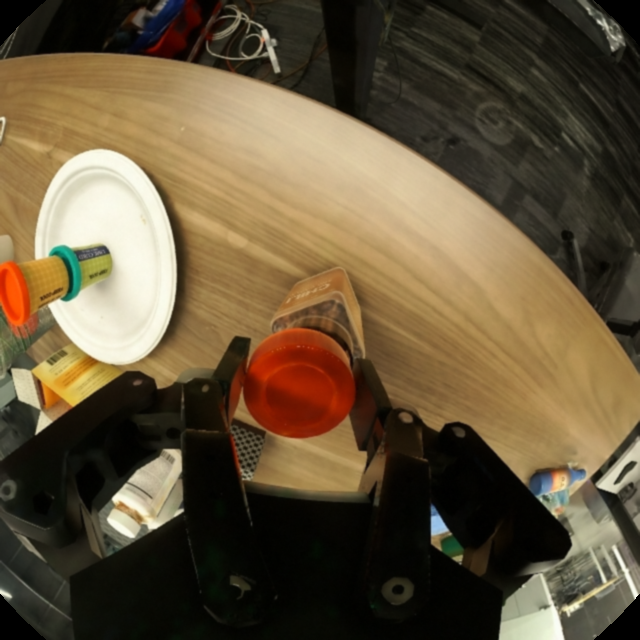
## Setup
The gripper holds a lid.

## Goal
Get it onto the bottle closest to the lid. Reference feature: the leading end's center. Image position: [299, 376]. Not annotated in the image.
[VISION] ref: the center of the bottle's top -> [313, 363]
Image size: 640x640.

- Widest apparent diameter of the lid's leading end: 102 px
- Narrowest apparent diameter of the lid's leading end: 89 px
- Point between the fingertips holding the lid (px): [299, 364]
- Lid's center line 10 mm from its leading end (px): [299, 388]
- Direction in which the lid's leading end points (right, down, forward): [-0.06, -0.31, 0.95]
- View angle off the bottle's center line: 30.1°
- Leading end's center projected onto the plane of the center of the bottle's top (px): [303, 362]
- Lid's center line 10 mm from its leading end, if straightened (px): [295, 389]
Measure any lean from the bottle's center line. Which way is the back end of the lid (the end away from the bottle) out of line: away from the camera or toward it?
Toward it
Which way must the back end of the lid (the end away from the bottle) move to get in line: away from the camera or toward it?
Away from the camera
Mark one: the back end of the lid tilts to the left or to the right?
right
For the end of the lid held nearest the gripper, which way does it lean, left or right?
right
